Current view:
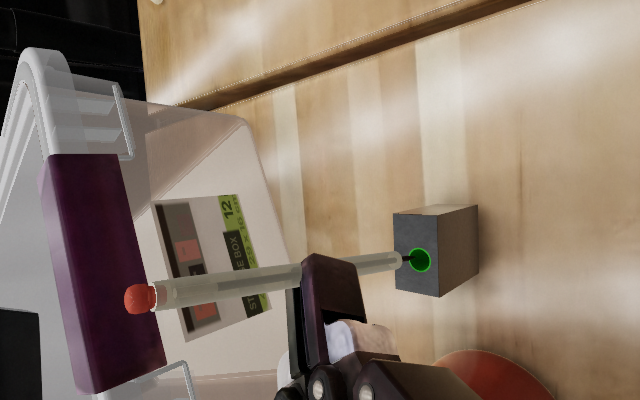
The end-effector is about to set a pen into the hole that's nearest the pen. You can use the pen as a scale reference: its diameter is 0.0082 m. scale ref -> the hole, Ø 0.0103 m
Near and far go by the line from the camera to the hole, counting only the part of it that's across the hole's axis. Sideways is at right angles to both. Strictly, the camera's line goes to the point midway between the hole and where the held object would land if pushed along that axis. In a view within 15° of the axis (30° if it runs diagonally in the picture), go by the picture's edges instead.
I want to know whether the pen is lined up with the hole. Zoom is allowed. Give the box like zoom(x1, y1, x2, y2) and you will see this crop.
zoom(360, 210, 460, 310)
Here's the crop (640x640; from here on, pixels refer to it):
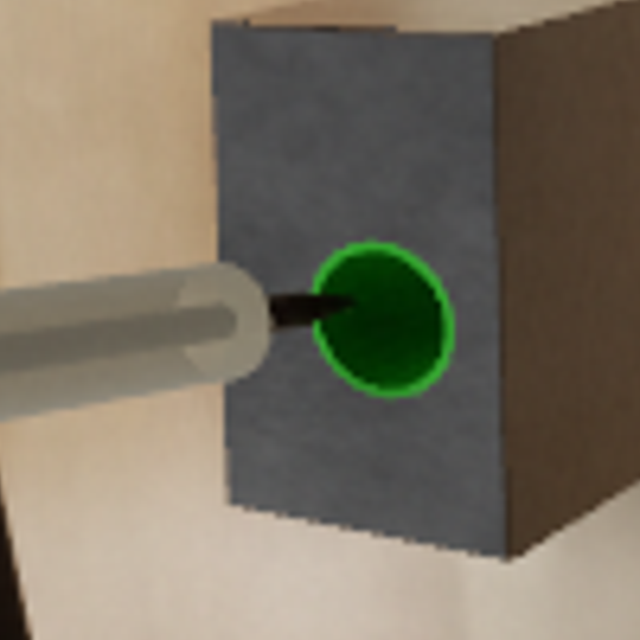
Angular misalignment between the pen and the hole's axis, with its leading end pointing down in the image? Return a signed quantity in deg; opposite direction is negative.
7.5
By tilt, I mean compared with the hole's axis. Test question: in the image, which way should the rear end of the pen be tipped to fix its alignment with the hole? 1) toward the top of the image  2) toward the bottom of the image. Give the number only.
2
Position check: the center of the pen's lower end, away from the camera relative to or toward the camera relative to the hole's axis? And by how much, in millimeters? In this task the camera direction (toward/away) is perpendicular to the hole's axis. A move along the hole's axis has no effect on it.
Away, 1.5 mm
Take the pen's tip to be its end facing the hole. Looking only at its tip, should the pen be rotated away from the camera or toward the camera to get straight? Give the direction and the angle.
Away from the camera, 1.6°
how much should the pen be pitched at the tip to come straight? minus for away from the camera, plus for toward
-1.6°
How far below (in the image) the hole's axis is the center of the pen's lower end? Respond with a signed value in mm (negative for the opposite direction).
-2.0
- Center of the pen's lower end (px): (351, 301)
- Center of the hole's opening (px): (380, 319)
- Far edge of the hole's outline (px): (325, 342)
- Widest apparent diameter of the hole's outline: 145 px
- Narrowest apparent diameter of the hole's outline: 121 px
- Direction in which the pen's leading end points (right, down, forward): [0.74, 0.02, 0.68]
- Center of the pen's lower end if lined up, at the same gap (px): (379, 320)
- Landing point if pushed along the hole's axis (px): (352, 301)
